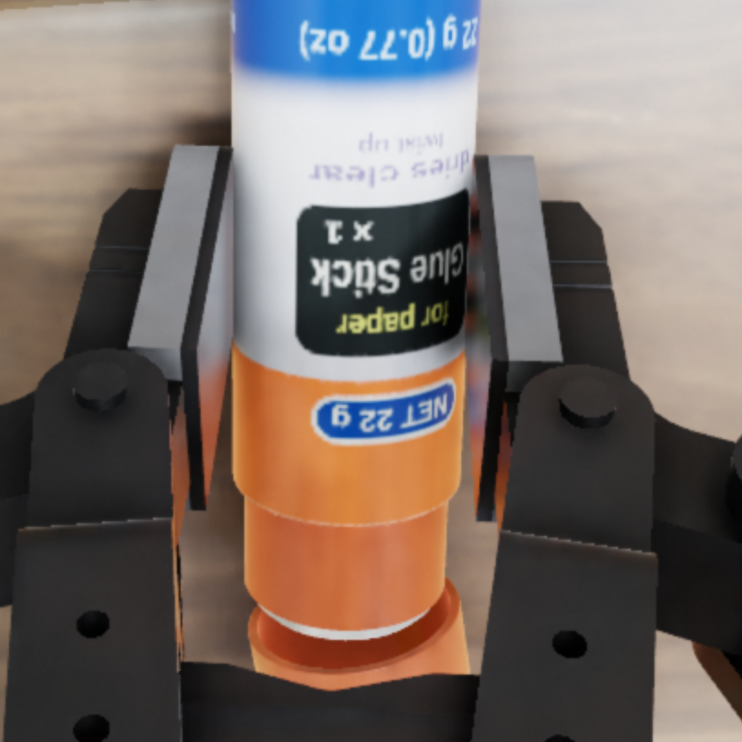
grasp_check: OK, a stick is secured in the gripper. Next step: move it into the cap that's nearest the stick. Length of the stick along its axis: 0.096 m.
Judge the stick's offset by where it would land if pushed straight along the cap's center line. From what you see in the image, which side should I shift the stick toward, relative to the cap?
The right

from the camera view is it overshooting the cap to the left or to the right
to the left

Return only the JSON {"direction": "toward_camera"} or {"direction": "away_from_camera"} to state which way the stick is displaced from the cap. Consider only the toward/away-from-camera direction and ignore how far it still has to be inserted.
{"direction": "toward_camera"}

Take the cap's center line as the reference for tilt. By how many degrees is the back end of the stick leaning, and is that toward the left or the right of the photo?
9.5°, toward the right.

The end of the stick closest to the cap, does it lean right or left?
It leans left.

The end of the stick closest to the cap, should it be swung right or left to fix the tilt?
It should be swung right.
